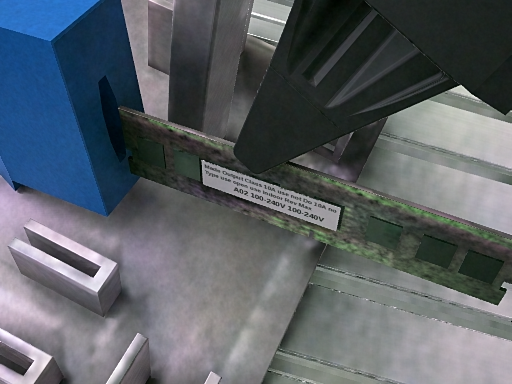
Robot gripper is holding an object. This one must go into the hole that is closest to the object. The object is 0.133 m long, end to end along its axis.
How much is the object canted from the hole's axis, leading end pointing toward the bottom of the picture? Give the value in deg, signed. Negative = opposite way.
-1
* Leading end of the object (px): [125, 141]
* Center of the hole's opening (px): [113, 121]
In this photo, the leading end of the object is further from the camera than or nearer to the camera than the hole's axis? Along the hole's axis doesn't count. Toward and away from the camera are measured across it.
Further
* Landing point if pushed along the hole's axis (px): [119, 138]
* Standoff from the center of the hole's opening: 2.8 mm
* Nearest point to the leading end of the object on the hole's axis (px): [120, 123]
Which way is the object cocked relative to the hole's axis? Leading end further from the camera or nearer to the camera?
Nearer
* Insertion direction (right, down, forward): [-0.90, -0.30, 0.31]
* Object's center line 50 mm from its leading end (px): [257, 186]
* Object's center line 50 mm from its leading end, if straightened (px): [254, 183]
